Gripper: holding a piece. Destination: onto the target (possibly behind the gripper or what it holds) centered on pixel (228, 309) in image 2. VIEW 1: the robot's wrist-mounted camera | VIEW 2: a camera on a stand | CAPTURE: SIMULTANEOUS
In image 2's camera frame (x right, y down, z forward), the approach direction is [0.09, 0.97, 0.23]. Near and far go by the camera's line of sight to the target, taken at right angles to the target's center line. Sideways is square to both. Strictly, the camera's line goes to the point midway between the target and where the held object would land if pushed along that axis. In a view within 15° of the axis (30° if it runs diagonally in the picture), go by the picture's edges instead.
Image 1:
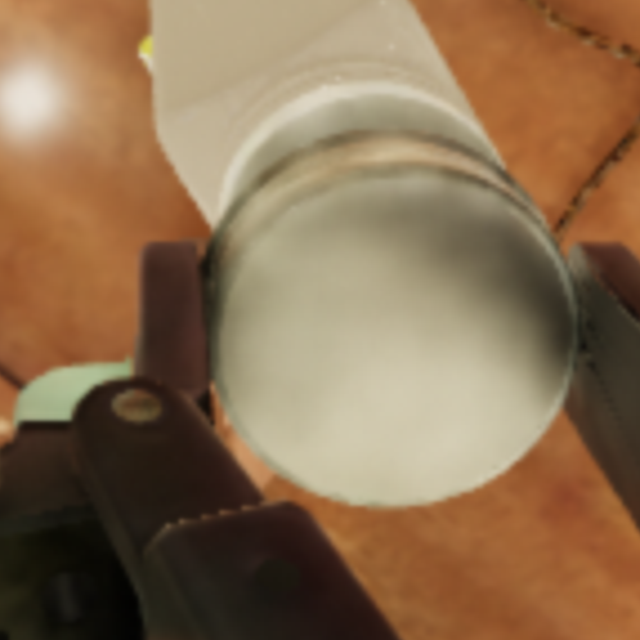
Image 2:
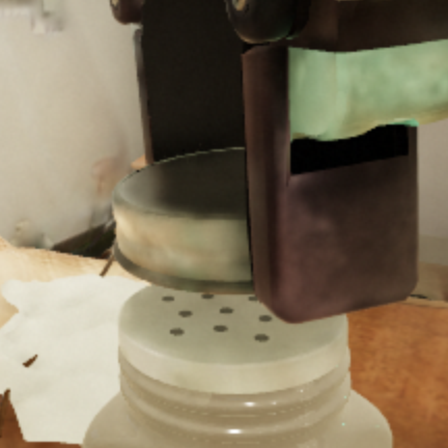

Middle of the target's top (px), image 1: (368, 234)
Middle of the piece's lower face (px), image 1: (377, 300)
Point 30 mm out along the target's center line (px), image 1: (419, 353)
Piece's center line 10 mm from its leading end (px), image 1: (393, 339)
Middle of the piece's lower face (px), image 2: (243, 240)
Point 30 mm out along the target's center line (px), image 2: (221, 141)
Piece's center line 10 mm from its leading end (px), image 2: (239, 184)
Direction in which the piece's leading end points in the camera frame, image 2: [0.13, 0.96, 0.25]
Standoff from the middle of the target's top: 13 mm
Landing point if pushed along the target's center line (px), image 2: (246, 309)
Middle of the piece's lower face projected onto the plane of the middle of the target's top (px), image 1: (359, 254)

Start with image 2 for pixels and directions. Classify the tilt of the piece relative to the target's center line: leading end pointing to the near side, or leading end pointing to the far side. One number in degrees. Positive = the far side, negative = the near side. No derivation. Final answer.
1

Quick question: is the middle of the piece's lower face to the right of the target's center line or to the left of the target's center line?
Right

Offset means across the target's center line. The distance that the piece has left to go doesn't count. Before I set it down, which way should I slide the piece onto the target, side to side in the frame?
Left

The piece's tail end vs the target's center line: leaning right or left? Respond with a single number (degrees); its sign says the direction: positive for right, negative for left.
-2
